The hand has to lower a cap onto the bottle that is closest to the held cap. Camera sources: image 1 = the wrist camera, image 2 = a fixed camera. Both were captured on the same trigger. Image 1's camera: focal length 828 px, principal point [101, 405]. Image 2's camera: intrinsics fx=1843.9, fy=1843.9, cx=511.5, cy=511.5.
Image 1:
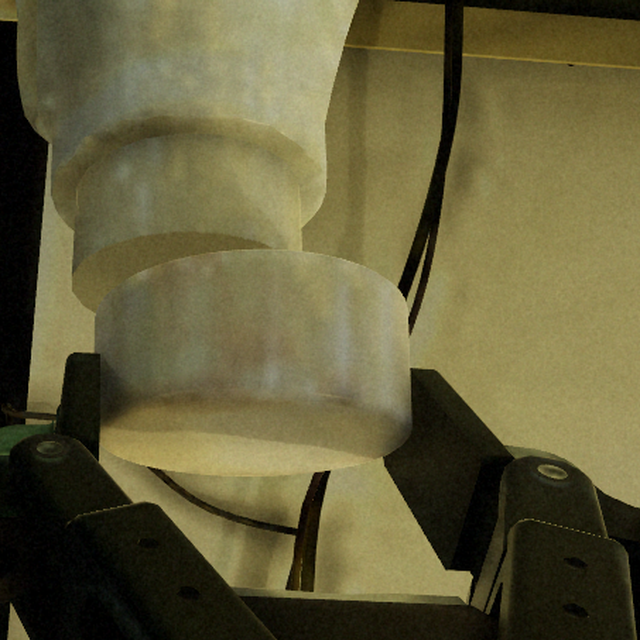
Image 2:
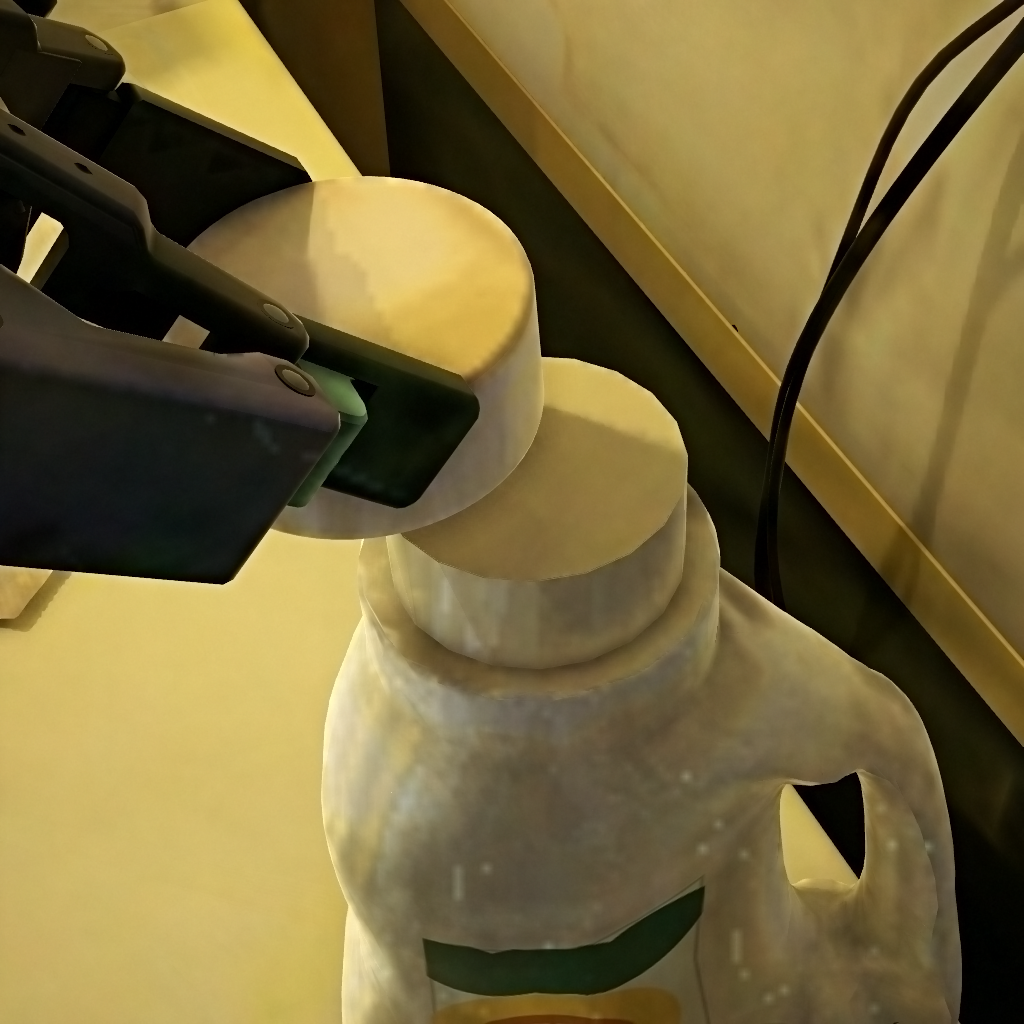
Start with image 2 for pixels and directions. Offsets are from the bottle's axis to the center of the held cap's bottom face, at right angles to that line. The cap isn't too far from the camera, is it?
No, it isn't.

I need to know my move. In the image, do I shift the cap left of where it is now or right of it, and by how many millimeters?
Right of it, 28 mm
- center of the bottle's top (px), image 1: [185, 289]
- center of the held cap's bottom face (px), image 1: [246, 318]
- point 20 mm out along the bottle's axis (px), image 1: [185, 366]
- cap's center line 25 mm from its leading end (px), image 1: [247, 436]
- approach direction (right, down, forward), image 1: [0.04, -0.95, 0.30]
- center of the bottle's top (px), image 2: [530, 461]
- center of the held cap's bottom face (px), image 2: [361, 408]
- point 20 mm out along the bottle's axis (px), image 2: [525, 379]
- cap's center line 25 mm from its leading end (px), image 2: [344, 296]
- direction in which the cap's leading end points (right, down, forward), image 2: [0.05, 0.67, 0.74]
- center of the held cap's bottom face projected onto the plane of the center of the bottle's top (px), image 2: [373, 484]
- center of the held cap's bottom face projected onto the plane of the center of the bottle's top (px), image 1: [244, 236]
